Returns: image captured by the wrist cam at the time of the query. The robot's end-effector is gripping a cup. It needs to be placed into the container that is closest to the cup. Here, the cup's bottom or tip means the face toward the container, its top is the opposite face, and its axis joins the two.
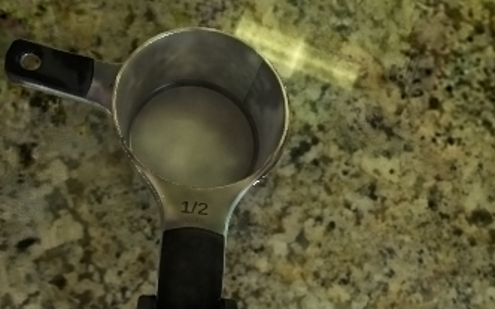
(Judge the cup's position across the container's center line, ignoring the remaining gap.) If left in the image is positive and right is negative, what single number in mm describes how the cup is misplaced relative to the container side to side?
+3.5 mm

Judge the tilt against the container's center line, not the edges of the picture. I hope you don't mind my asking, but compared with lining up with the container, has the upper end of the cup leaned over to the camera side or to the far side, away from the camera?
Far side

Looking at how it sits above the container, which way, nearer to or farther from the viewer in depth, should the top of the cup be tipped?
Toward the viewer

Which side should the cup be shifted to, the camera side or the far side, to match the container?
The far side, 22.8 mm.

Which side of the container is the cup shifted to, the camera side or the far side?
The camera side, 22.8 mm.
